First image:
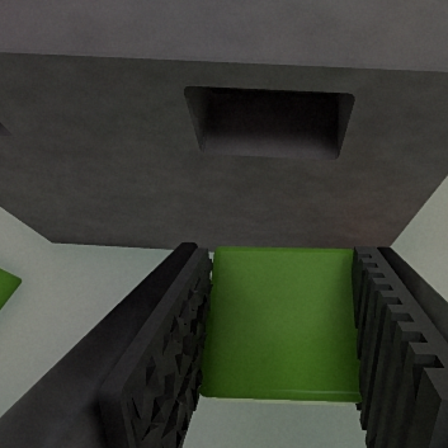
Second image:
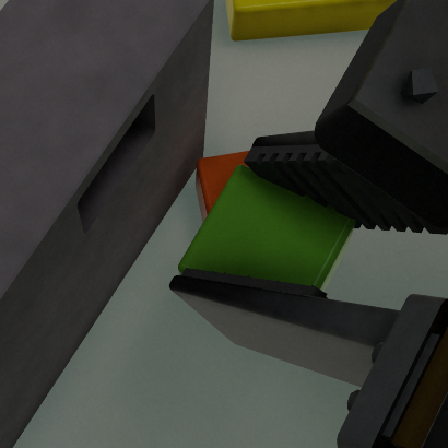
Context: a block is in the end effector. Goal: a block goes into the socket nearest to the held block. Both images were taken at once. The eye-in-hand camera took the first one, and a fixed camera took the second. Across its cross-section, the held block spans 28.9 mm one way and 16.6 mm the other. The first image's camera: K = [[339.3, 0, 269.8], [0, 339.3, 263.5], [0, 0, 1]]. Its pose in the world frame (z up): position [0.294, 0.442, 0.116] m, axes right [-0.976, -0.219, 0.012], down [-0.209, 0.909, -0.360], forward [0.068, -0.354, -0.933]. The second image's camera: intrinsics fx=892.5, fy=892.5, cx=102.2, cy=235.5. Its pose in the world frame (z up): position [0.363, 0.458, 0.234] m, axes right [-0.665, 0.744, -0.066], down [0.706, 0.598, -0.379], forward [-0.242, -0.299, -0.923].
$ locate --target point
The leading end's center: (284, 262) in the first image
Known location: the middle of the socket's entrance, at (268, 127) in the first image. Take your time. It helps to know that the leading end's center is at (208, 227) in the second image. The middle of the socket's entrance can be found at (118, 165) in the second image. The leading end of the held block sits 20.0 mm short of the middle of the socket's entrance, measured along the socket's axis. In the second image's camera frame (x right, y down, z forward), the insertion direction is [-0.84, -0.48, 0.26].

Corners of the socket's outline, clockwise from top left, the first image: (181, 85), (356, 93), (337, 160), (201, 153)
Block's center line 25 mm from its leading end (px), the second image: (309, 276)

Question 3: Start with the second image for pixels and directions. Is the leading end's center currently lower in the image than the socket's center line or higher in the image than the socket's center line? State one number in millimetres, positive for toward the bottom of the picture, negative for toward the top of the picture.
2.5

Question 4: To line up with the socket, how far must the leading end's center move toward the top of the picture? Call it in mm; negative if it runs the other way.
2.5
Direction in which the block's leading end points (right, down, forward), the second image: [-0.85, -0.43, 0.30]
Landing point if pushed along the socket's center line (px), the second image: (133, 186)
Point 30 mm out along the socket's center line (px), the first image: (257, 274)

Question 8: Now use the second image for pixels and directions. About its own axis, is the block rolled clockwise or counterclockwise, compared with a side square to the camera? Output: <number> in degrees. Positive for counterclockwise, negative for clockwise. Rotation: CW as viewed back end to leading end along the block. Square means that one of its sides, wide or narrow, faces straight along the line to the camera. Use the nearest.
-20

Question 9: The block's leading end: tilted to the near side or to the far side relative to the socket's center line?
Far side
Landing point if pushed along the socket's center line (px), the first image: (288, 186)

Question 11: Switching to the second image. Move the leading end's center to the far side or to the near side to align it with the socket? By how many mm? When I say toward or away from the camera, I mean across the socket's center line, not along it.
Near side, 19.7 mm

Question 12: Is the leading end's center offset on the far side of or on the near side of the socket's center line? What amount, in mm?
Far side, 19.7 mm

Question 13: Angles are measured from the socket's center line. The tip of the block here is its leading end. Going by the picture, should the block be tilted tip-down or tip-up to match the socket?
tip-up

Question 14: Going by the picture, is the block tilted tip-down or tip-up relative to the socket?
tip-down
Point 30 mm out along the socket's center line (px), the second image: (243, 232)

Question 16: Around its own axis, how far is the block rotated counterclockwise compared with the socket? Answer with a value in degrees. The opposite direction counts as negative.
1

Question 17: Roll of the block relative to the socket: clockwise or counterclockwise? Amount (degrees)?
Counterclockwise, 1°
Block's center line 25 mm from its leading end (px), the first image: (282, 380)
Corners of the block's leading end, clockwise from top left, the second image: (238, 160), (238, 191), (179, 291), (175, 267)
